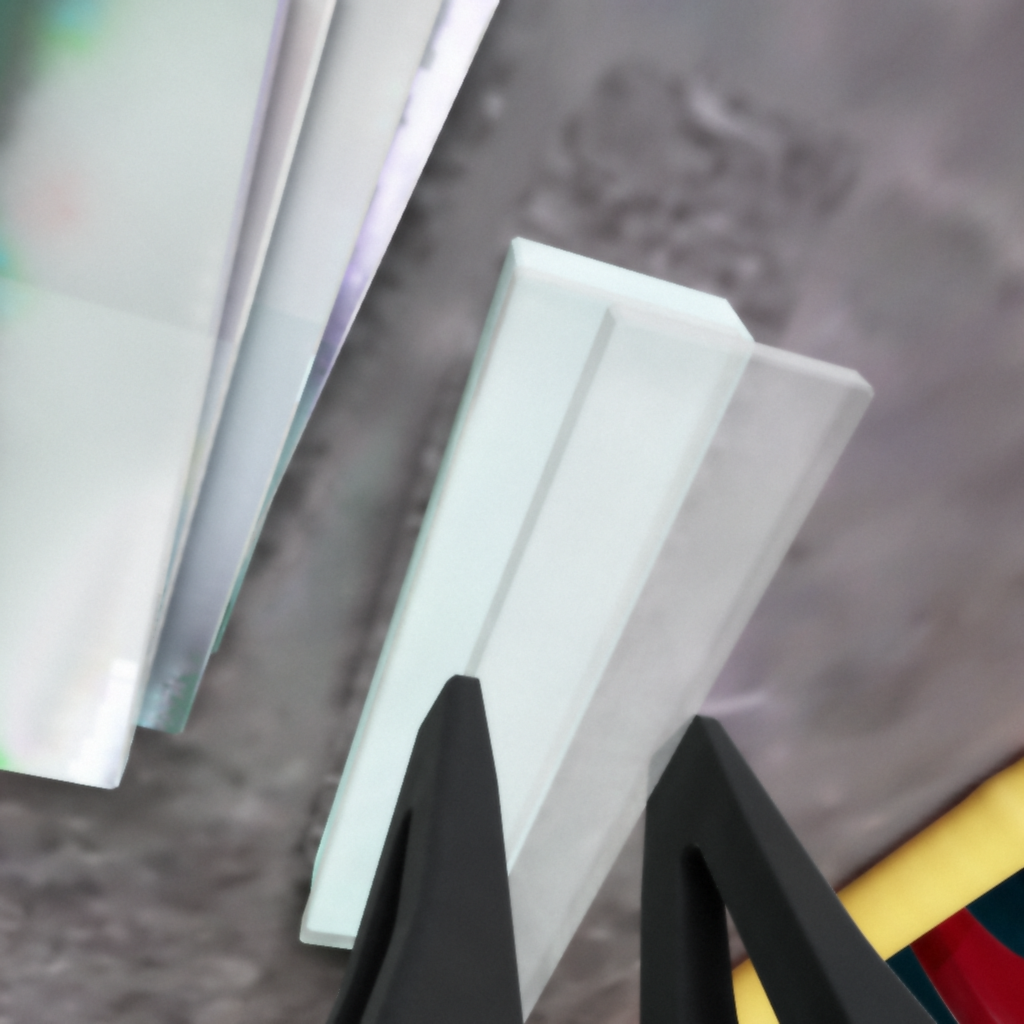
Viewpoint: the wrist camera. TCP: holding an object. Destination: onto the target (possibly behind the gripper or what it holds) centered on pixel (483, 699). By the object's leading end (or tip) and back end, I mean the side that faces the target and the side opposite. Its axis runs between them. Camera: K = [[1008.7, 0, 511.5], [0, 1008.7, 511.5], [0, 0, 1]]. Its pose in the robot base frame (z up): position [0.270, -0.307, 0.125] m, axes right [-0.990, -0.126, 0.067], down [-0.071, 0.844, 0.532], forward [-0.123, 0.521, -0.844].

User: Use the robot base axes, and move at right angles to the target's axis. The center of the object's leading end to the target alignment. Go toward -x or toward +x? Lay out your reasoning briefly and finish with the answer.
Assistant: Move to the right ≈ -8.3 mm, along [-0.98, -0.20, 0.00]
Move further from the camera ≈ 1.0 mm, along [-0.20, 0.98, 0.00]
x: -8.3 × -0.98 + 1.0 × -0.2 = 7.9 mm
Answer: +x
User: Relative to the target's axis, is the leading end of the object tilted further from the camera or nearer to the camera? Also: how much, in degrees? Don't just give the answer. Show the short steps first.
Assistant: Leading end at (548, 742)
10 mm back along its center line: (561, 802)
If it were straight, that would be at (556, 801)
The difference has a component of 0.8 px further from the camera
At about 5.64 px/mm, that's 0.8 / 5.64 = 0.1 mm
Its back end leans asin(0.1 / 10) = 1° that way, so its leading end points nearer to the camera
Answer: nearer, 1 deg
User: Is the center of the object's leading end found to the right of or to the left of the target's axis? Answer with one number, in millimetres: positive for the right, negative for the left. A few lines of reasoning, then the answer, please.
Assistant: Leading end at (548, 742), target at (483, 699)
Gap along the axis ≈ 10.5 mm
Pushed straight on, it lands at (541, 687)
Its miss has a component of 59.2 px to the right
Scale that way ≈ 7.17 px/mm
Offset = 59.2 / 7.17 = 8.3 mm
Answer: +8.3
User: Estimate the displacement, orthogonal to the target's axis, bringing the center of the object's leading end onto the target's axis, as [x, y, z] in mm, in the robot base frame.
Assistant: [7.9, 2.7, 0.0]
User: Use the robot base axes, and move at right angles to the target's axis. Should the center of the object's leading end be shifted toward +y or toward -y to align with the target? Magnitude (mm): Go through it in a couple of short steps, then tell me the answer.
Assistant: Move to the right ≈ -8.3 mm, along [-0.98, -0.20, 0.00]
Move further from the camera ≈ 1.0 mm, along [-0.20, 0.98, 0.00]
y: -8.3 × -0.2 + 1.0 × 0.98 = 2.6 mm
Answer: +y, 2.6 mm
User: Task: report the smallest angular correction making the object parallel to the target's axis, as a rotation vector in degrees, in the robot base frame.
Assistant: [0, 3, 0]
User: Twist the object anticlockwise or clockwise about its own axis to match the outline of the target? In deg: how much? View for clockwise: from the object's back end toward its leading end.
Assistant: anticlockwise, 1 deg
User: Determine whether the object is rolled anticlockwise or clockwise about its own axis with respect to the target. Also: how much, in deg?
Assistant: clockwise, 1 deg
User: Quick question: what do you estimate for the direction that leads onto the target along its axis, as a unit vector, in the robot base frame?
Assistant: [0.00, 0.00, -1.00]
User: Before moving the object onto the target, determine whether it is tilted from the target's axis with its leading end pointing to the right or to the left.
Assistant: left
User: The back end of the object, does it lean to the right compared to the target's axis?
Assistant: yes
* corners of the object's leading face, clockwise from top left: (608, 299), (859, 370), (512, 1011), (334, 998)
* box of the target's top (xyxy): [295, 273, 755, 966]
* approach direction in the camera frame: [-0.07, -0.53, 0.84]
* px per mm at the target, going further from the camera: 5.3
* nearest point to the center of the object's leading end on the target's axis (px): (486, 754)
